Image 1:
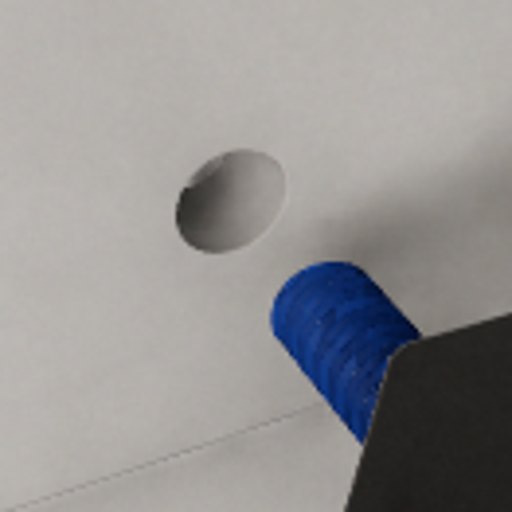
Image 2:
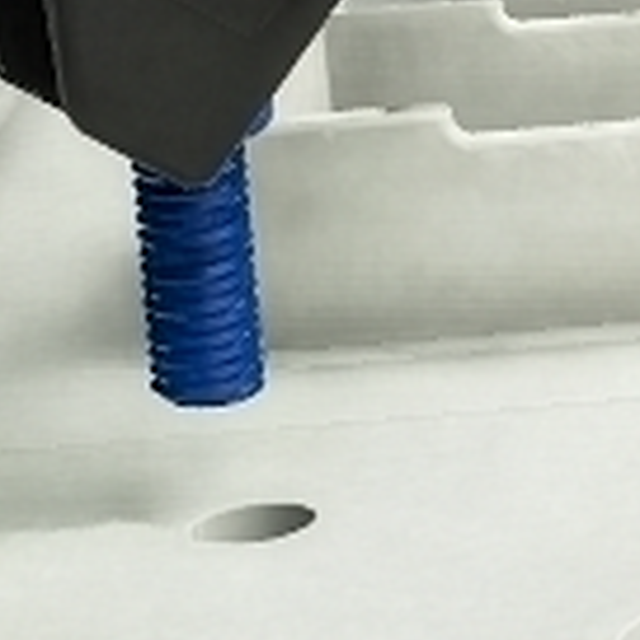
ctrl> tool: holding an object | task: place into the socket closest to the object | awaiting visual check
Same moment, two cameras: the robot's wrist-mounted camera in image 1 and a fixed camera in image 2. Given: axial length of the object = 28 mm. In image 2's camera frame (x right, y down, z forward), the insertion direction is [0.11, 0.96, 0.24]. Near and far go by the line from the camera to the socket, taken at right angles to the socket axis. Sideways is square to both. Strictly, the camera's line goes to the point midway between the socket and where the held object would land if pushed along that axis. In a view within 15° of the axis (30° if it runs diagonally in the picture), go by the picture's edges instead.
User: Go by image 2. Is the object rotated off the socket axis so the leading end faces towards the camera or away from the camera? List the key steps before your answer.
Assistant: Leading end at (208, 387)
10 mm back along its center line: (197, 258)
If it were straight, that would be at (190, 253)
The difference has a component of 4.2 px towards the camera
At about 3.67 px/mm, that's 4.2 / 3.67 = 1.1 mm
Its rear end leans asin(1.1 / 10) = 6° that way, so its leading end points away from the camera
Answer: away

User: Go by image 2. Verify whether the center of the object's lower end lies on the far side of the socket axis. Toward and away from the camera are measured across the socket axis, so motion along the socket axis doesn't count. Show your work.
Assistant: Image 2: leading end at (208, 387), socket at (251, 522)
Image 1: leading end at (321, 305), socket at (233, 203)
Let g be the gap along the axis, d the offset away from image 2's camera, and s the offset to the right in image 2
s ≈ -1.7 mm
In image 2 it looks 9.9 mm out along the axis: 0.95 g + 0.3 d = 9.9
In image 1 it looks 9.8 mm out along the axis: 0.66 g + 0.71 d - 0.23 s = 9.8
Solving: g = 8.8 mm, d = 5.0 mm
Answer: yes

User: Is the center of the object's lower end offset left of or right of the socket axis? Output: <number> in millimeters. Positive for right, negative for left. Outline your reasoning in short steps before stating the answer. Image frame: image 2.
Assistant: Leading end at (208, 387), socket at (251, 522)
Gap along the axis ≈ 8.8 mm
Pushed straight in, it lands at (224, 504)
Its miss has a component of 24.5 px left
Scale that way ≈ 14.16 px/mm
Offset = 24.5 / 14.16 = 1.7 mm
Answer: -1.7

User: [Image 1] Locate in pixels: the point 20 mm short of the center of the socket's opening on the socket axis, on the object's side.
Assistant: (361, 354)

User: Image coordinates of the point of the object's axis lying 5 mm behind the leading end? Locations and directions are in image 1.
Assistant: (349, 339)

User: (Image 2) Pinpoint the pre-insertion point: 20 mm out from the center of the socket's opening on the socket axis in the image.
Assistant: (215, 252)

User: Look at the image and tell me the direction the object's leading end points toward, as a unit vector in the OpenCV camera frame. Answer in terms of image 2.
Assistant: [0.05, 0.94, 0.34]

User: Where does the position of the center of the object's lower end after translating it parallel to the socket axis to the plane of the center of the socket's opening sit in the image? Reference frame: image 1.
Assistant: (267, 242)
